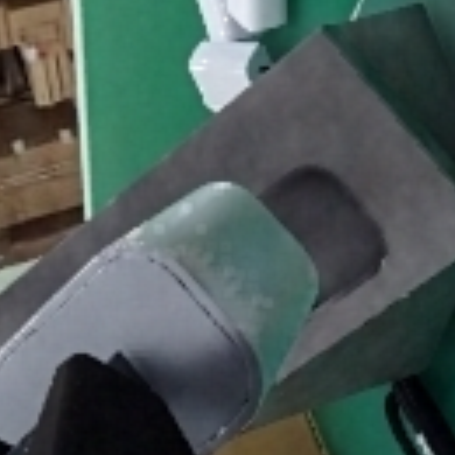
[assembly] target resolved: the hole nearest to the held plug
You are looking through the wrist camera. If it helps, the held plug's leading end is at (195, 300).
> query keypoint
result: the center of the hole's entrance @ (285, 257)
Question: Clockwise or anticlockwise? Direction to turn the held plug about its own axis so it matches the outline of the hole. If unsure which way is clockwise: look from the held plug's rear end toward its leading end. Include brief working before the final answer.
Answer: Across its leading end, its midline runs from (142, 240) to (249, 362)
Matched to the hole, that would run from (146, 236) to (244, 366)
So it's rolled about 5° anticlockwise
Answer: Clockwise
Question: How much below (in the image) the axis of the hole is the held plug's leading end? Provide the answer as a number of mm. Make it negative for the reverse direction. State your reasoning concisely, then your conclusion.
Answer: Leading end at (195, 300), hole at (285, 257)
Gap along the axis ≈ 76.7 mm
Pushed straight in, it lands at (277, 206)
Its miss has a component of 49.5 px toward the top of the picture
Scale that way ≈ 3.87 px/mm
Offset = 49.5 / 3.87 = 12.8 mm
Answer: -12.8
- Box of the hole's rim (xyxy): [177, 149, 403, 359]
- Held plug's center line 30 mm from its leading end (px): (133, 365)
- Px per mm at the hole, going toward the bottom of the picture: 3.9
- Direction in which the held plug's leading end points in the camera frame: [0.36, -0.07, 0.93]
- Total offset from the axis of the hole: 13.0 mm
